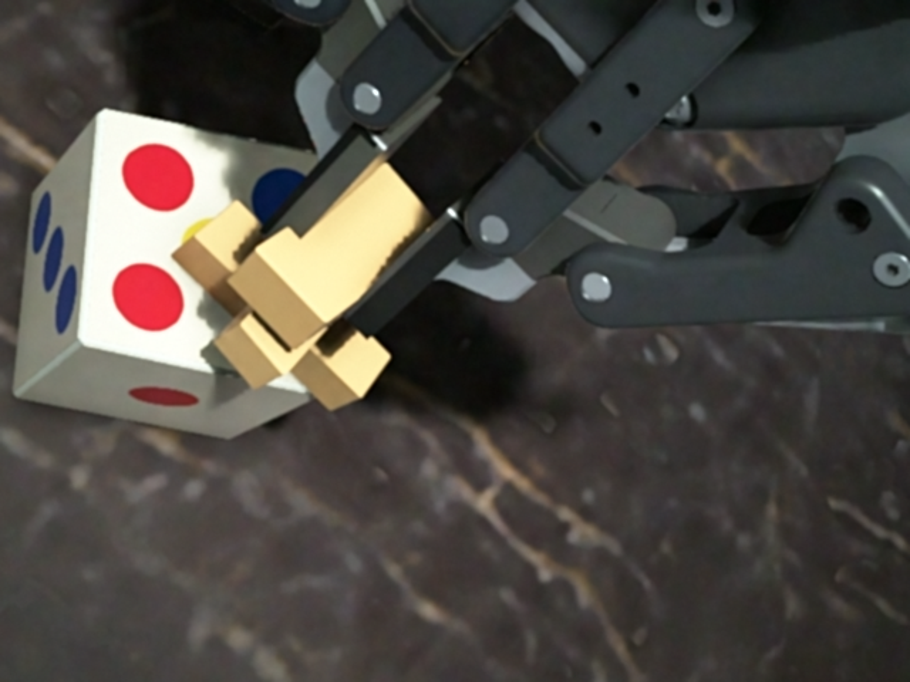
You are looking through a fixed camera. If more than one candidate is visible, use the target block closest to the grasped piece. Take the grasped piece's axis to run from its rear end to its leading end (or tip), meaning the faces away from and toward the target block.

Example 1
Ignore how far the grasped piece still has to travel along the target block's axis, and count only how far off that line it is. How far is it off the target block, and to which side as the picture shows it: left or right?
3 mm to the left
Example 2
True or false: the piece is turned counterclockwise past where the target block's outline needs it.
False
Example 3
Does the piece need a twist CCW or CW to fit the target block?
It needs a 10° twist CCW.
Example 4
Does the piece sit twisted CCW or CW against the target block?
It sits twisted 10° CW.
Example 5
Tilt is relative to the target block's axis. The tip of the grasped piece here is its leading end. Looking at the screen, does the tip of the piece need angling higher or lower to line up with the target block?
Higher
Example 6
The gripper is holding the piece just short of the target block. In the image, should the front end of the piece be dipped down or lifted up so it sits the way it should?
up
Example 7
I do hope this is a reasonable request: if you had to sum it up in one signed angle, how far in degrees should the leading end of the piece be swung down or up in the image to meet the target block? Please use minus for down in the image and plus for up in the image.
+7°
